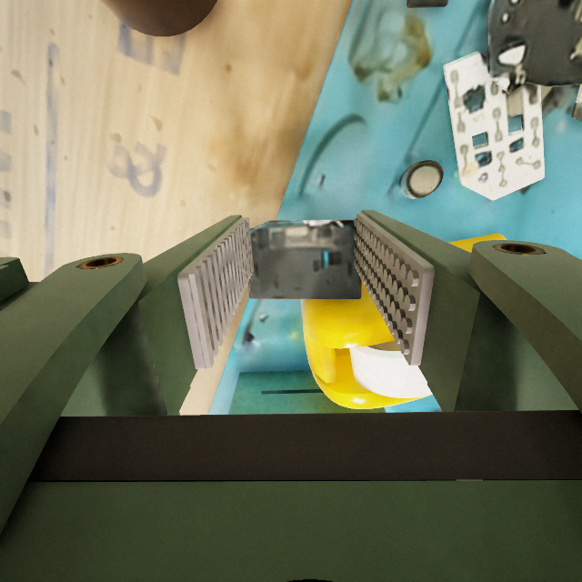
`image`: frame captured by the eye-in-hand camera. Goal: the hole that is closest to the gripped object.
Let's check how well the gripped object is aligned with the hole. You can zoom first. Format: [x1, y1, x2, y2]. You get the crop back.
[120, 160, 470, 510]
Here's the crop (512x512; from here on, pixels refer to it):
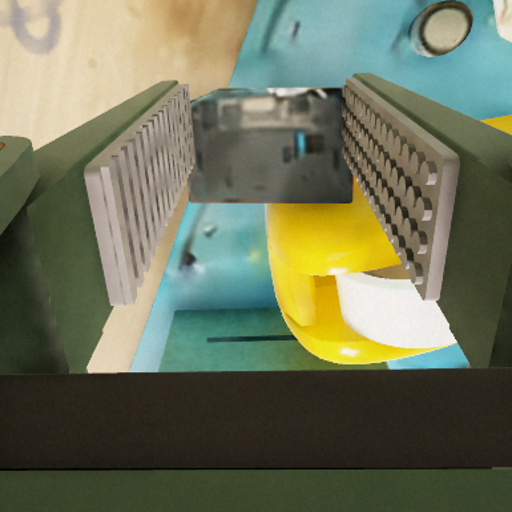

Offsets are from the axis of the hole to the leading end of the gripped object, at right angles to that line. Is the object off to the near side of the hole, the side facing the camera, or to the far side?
near

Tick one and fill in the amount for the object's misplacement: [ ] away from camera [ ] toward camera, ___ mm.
Toward camera, 11.9 mm

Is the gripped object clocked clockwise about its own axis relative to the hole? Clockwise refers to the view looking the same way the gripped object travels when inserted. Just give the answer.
Yes

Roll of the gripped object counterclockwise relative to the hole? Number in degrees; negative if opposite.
-7.1

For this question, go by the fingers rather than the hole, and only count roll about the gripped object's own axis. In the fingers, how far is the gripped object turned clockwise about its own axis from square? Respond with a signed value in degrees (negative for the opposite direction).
6.2

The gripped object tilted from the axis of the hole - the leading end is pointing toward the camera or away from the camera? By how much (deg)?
Toward, 5.9 degrees

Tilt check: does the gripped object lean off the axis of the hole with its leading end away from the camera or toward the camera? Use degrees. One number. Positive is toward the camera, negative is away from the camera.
5.9

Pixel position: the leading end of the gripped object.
(268, 203)

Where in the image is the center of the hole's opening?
(272, 338)

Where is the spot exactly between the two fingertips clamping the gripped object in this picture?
(266, 121)

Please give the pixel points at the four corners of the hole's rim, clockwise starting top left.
(206, 337), (338, 333), (340, 338), (205, 342)

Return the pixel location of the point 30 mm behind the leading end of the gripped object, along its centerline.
(264, 98)

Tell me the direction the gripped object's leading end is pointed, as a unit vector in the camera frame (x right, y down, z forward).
[0.05, 0.96, 0.26]

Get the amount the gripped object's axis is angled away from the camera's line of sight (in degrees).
73.1 degrees

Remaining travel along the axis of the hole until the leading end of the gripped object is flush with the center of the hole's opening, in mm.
58.7 mm

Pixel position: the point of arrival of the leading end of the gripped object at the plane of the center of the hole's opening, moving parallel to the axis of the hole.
(273, 361)
